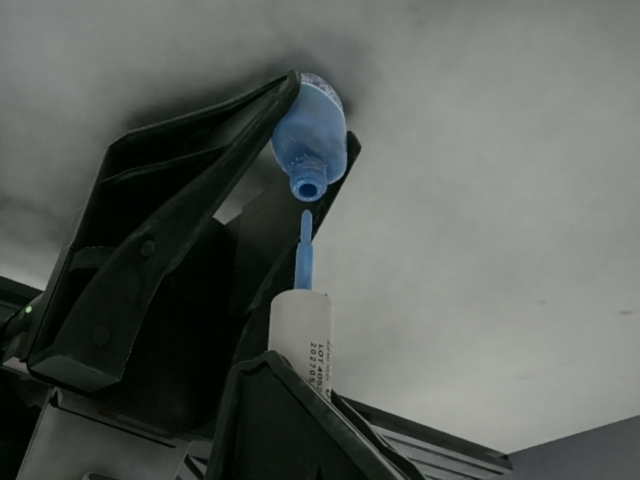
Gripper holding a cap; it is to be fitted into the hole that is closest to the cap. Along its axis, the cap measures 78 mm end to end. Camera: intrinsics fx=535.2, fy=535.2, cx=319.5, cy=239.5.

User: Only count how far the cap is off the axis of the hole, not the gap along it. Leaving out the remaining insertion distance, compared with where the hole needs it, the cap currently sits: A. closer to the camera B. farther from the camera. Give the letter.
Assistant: A

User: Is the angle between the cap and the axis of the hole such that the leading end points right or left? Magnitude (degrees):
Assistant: 1° right

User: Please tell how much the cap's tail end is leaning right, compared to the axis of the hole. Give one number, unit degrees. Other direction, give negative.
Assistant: -1

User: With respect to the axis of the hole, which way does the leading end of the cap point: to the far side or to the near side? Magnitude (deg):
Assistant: 1° to the near side

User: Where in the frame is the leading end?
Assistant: [307, 211]

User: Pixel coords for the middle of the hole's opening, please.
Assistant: [308, 190]

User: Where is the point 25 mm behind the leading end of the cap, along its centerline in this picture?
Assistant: [303, 277]

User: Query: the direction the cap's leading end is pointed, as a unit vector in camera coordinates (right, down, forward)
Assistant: [0.02, -0.77, 0.63]

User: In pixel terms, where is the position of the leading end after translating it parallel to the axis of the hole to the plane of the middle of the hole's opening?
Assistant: [308, 175]
